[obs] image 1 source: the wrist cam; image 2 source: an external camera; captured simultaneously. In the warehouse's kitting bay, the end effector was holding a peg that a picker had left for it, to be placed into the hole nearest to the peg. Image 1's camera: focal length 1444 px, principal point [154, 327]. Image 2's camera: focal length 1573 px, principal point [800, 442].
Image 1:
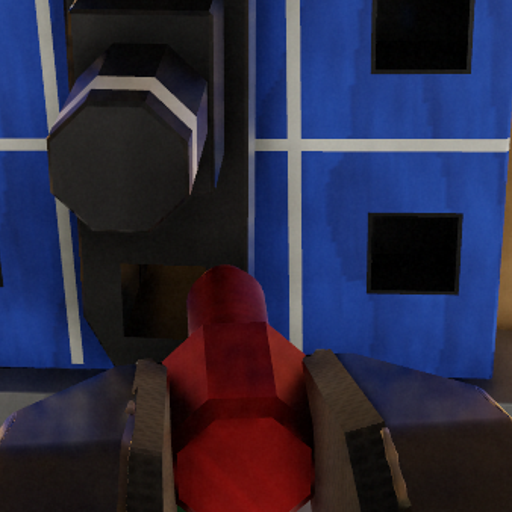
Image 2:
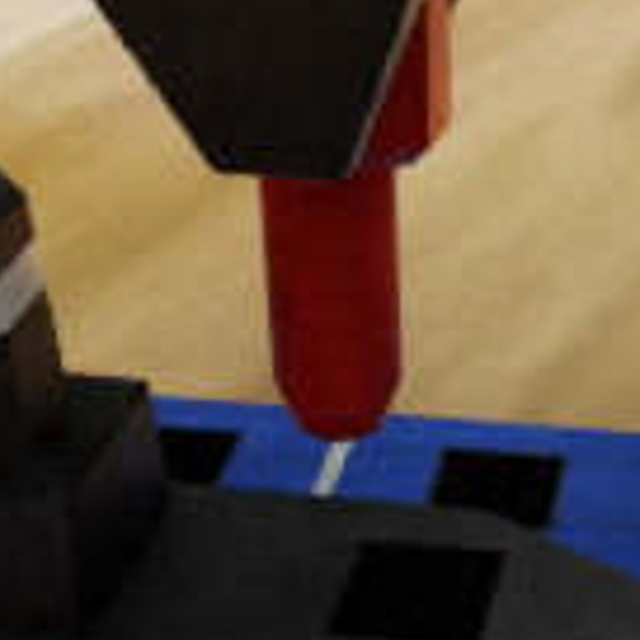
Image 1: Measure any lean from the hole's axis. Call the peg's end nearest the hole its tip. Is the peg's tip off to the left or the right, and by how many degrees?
The left, 8.2°

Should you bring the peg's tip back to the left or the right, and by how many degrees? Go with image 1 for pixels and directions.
The right, 8.2°

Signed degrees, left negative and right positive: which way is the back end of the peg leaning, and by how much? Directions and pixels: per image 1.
+8.2°

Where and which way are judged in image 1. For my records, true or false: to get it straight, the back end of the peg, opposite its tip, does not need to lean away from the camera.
False

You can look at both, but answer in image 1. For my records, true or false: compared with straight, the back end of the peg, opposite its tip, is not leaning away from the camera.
True

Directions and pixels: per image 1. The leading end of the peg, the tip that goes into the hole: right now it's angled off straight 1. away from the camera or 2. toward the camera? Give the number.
1

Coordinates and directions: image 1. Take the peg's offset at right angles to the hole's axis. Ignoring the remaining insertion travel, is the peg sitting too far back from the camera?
No.

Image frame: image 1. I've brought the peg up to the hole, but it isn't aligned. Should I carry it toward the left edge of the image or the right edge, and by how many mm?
The left edge, 4.7 mm
